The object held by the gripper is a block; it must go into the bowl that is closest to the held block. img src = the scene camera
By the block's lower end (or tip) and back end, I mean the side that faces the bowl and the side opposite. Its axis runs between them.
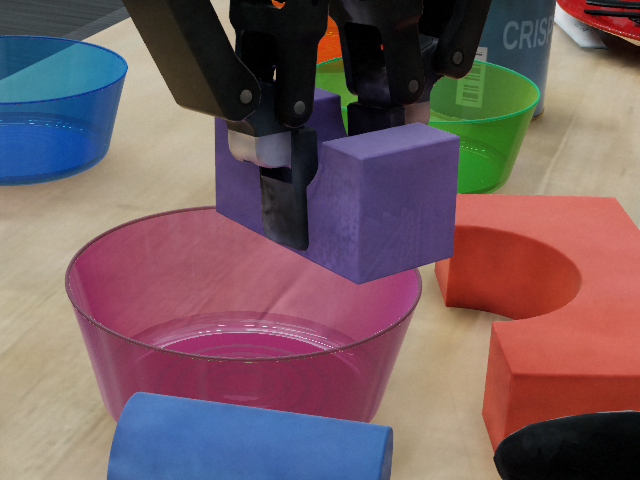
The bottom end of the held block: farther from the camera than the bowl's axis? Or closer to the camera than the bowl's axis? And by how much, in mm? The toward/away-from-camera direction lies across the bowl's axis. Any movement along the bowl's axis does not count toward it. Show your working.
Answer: Lower end at x=329, y=234, bowl at x=245, y=272
Gap along the axis ≈ 23.5 mm
Pushed straight in, it lands at x=325, y=301
Its miss has a component of 25.9 px closer to the camera
Scale that way ≈ 1.33 px/mm
Offset = 25.9 / 1.33 = 19.5 mm
Final answer: 19.5 mm closer

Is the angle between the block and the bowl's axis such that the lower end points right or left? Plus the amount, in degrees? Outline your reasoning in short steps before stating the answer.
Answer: Lower end at x=329, y=234
30 mm back along its center line: x=330, y=143
If it were straight, that would be at x=333, y=144
The difference has a component of 2.5 px left
At about 3.27 px/mm, that's 2.5 / 3.27 = 0.8 mm
Its back end leans asin(0.8 / 30) = 2° that way, so its lower end points right
Final answer: 2 degrees right

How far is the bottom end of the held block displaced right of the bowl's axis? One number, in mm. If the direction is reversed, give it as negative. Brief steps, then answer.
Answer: Lower end at x=329, y=234, bowl at x=245, y=272
Gap along the axis ≈ 23.5 mm
Pushed straight in, it lands at x=325, y=301
Its miss has a component of 81.6 px right
Scale that way ≈ 3.04 px/mm
Offset = 81.6 / 3.04 = 26.8 mm
Final answer: 26.8

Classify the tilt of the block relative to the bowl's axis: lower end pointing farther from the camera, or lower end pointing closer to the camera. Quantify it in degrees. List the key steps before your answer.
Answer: If it were straight, the block would be seen about 66° from end-on
It's seen about 69° from end-on
Its back end leans 69 - 66 = 3° farther from the camera, so its lower end points closer to the camera
Final answer: 3 degrees closer

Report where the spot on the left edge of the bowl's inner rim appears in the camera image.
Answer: x=70, y=266

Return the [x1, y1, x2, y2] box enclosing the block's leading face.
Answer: [214, 190, 454, 287]

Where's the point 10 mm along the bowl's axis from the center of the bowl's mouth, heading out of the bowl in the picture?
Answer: x=245, y=245

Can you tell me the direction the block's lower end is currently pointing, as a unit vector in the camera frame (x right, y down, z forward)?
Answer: [-0.02, 0.93, 0.37]

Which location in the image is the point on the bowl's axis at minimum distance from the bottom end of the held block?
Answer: x=246, y=207
